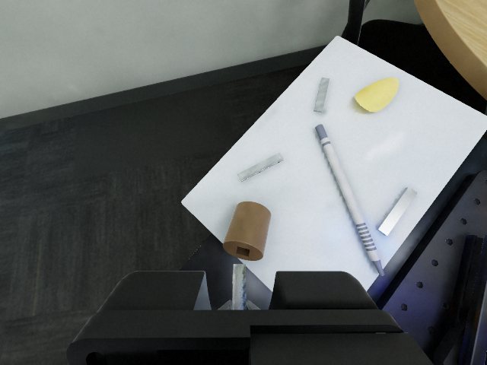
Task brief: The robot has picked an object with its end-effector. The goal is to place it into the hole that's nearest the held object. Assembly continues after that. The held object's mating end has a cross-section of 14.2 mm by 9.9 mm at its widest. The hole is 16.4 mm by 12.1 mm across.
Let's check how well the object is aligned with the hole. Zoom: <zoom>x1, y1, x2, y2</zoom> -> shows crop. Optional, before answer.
<zoom>190, 240, 290, 340</zoom>
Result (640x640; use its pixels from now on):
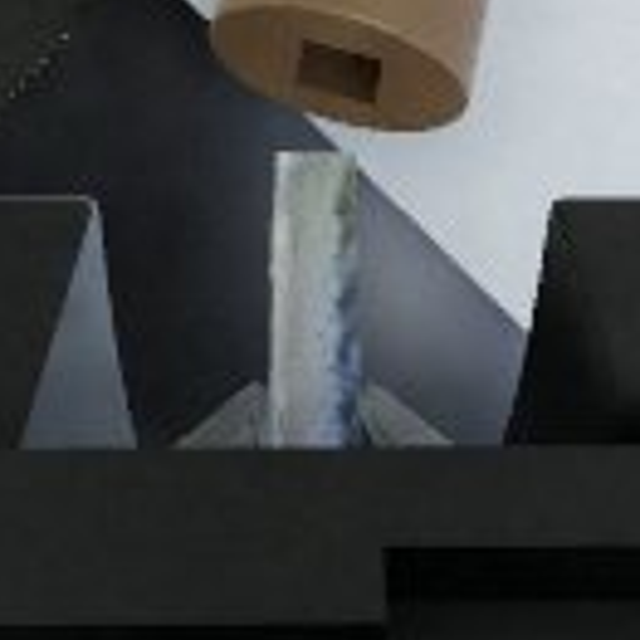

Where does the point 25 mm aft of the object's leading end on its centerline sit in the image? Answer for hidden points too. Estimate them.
(311, 392)

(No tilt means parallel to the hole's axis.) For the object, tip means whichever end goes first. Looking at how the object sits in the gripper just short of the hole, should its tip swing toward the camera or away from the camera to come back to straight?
Its tip should swing 5.5° toward the camera.

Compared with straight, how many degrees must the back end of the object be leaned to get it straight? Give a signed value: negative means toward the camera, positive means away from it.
+5.5°

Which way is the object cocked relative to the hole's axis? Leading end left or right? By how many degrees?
Left, 14.6°

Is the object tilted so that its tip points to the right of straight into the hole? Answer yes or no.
no

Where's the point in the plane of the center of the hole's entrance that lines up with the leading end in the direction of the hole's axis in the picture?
(342, 66)

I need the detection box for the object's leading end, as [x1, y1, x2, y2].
[273, 149, 355, 195]

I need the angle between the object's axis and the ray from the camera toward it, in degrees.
67.7°

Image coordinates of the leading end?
(313, 173)

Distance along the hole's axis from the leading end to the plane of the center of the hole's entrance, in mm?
14.5 mm

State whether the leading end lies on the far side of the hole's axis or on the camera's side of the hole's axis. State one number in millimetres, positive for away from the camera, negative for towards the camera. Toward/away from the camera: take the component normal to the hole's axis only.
-2.6

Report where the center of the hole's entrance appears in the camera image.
(336, 72)

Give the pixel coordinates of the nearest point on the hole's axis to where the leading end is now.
(307, 178)

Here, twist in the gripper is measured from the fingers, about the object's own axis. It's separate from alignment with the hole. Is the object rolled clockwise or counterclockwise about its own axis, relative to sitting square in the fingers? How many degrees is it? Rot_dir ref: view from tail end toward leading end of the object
Clockwise, 2.1°

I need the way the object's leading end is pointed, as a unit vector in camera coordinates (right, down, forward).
[-0.01, -0.70, 0.71]
